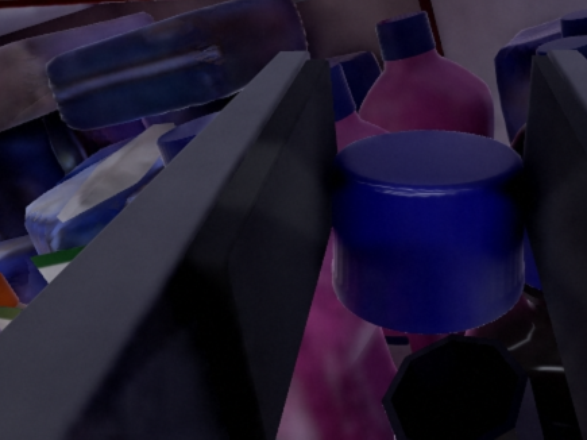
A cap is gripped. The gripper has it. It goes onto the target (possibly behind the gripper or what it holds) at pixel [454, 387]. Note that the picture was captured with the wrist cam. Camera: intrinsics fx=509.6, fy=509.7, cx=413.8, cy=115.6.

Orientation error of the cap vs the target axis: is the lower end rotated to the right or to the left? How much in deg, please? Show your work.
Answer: Lower end at [427, 273]
10 mm back along its center line: [427, 212]
If it were straight, that would be at [410, 216]
The difference has a component of 17.3 px to the right
At about 6.87 px/mm, that's 17.3 / 6.87 = 2.5 mm
Its upper end leans asin(2.5 / 10) = 14° that way, so its lower end points to the left
=> 14 deg left
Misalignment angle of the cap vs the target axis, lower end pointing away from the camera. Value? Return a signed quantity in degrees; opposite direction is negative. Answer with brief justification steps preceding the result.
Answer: Lower end at [427, 273]
10 mm back along its center line: [427, 212]
If it were straight, that would be at [410, 216]
The difference has a component of 0.9 px further from the camera
At about 3.28 px/mm, that's 0.9 / 3.28 = 0.3 mm
Its upper end leans asin(0.3 / 10) = 2° that way, so its lower end points nearer to the camera
=> -2
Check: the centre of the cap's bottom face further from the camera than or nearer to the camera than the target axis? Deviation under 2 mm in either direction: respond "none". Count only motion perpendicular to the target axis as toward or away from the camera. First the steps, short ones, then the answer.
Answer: Lower end at [427, 273], target at [454, 387]
Gap along the axis ≈ 18.3 mm
Pushed straight on, it lands at [455, 367]
Its miss has a component of 18.8 px further from the camera
Scale that way ≈ 4.99 px/mm
Offset = 18.8 / 4.99 = 3.8 mm
=> Further
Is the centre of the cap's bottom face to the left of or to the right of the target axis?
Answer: Right
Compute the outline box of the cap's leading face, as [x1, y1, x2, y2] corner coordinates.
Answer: [332, 230, 524, 335]
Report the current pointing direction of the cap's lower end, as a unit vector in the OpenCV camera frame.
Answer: [0.01, 0.97, 0.24]
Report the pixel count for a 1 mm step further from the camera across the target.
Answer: 5.2
